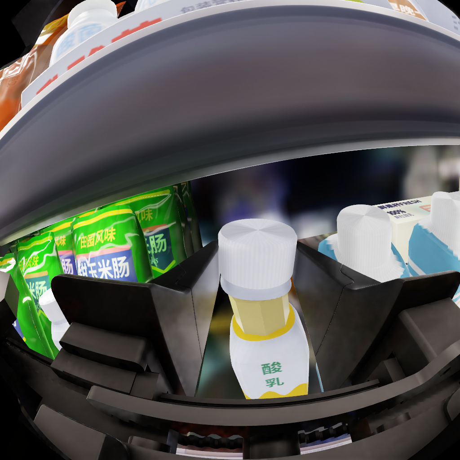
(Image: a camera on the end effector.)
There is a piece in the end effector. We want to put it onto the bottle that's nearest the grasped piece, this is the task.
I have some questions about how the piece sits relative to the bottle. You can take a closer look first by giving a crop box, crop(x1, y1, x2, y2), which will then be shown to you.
crop(170, 190, 300, 320)
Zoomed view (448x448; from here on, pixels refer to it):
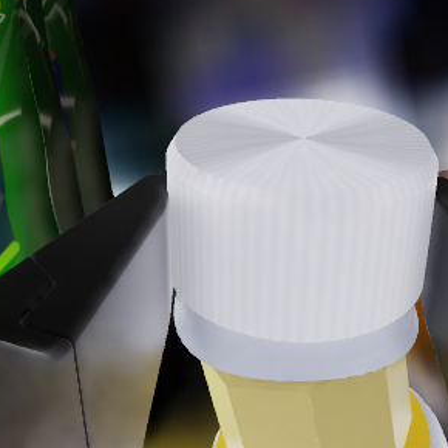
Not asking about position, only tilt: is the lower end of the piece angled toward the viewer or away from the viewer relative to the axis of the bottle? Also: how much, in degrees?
2 degrees away
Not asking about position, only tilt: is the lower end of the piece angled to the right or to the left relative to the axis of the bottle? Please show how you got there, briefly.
Lower end at [295, 304]
20 mm back along its center line: [301, 181]
If it were straight, that would be at [269, 183]
The difference has a component of 31.4 px to the right
At about 7.27 px/mm, that's 31.4 / 7.27 = 4.3 mm
Its tail end leans asin(4.3 / 20) = 12° that way, so its lower end points to the left
Final answer: left
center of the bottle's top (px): [298, 329]
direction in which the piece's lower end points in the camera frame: [0.01, 0.93, 0.36]
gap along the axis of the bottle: 4.3 mm
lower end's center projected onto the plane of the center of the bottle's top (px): [300, 328]
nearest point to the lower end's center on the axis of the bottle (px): [293, 305]
